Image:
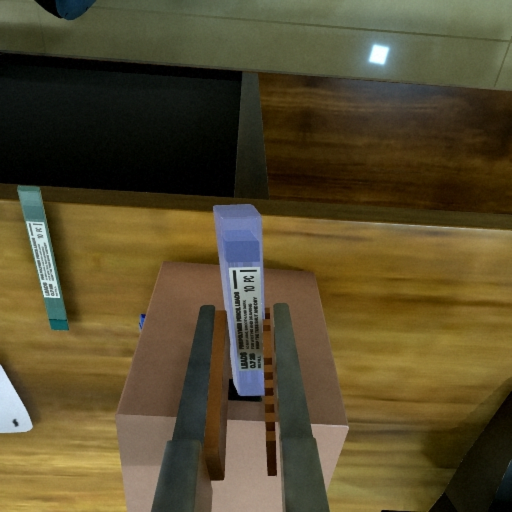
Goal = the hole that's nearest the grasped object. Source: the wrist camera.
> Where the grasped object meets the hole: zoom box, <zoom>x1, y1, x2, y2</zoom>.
<zoom>170, 270, 350, 450</zoom>
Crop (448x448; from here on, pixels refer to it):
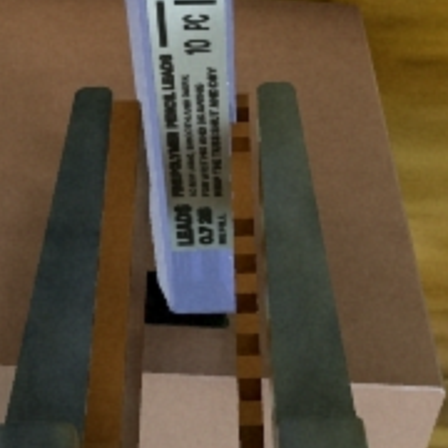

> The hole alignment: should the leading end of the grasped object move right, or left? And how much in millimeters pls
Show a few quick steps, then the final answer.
Leading end at [199, 295], hole at [173, 298]
Gap along the axis ≈ 4.2 mm
Pushed straight in, it lands at [196, 317]
Its miss has a component of 24.7 px right
Scale that way ≈ 7.62 px/mm
Offset = 24.7 / 7.62 = 3.2 mm
Final answer: Left, 3.2 mm

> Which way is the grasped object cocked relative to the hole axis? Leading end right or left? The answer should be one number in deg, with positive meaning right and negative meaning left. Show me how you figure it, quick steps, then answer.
Leading end at [199, 295]
30 mm back along its center line: [187, 143]
If it were straight, that would be at [223, 118]
The difference has a component of 32.3 px left
At about 8.99 px/mm, that's 32.3 / 8.99 = 3.6 mm
Its back end leans asin(3.6 / 30) = 7° that way, so its leading end points right
Final answer: +7

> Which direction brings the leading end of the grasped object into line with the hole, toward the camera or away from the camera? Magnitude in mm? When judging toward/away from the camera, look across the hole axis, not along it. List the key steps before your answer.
Leading end at [199, 295], hole at [173, 298]
Gap along the axis ≈ 4.2 mm
Pushed straight in, it lands at [196, 317]
Its miss has a component of 15.7 px toward the camera
Scale that way ≈ 6.2 px/mm
Offset = 15.7 / 6.2 = 2.5 mm
Final answer: Away, 2.5 mm

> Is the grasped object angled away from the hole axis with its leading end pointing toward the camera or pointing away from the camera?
Away

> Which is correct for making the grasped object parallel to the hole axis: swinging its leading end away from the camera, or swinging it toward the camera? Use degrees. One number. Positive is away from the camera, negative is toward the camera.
-8

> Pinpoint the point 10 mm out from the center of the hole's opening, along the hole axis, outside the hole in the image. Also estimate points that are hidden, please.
[180, 245]

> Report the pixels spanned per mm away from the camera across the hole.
6.1

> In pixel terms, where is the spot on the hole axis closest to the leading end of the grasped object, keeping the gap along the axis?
[176, 276]
